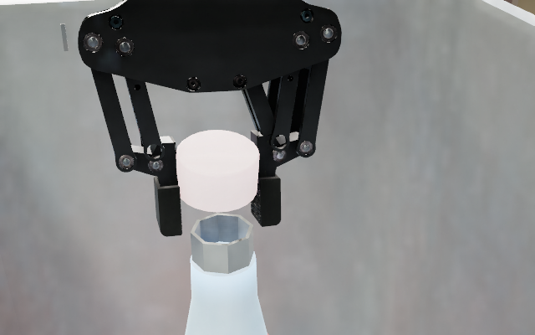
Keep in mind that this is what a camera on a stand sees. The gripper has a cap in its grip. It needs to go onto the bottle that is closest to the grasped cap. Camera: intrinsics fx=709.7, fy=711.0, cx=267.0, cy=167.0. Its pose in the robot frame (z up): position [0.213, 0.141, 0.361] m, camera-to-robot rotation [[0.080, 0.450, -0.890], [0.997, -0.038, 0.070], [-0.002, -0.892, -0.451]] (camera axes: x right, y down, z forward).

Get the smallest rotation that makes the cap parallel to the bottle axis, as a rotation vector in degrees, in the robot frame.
[3, -9, 0]
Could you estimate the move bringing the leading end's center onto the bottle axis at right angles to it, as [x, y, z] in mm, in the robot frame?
[-4.2, 1.4, 0.0]
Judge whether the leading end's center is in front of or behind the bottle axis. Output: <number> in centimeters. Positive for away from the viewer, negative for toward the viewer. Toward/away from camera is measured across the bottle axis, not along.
-0.4
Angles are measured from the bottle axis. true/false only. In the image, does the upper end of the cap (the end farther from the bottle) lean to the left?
false
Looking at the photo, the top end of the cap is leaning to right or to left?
right
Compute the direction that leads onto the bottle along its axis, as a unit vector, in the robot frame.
[0.00, 0.00, -1.00]
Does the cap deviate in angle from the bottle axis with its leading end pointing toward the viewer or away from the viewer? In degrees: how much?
Away, 9°
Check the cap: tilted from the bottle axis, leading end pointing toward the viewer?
No
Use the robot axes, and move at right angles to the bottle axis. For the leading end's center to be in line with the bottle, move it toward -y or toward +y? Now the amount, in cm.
+y, 0.1 cm
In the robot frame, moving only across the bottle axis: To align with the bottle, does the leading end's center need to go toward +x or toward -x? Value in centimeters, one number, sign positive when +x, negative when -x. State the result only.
-0.4
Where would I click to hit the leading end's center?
(217, 186)
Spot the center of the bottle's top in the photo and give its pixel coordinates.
(222, 228)
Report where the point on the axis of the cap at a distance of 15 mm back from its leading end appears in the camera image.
(217, 153)
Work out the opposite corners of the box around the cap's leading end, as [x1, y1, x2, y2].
[176, 163, 257, 212]
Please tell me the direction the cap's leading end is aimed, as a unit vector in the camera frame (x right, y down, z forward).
[-0.06, 0.82, 0.58]
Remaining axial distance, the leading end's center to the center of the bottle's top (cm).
2.1 cm
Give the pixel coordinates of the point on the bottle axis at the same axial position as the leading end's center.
(220, 181)
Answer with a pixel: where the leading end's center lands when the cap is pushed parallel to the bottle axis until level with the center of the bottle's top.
(218, 234)
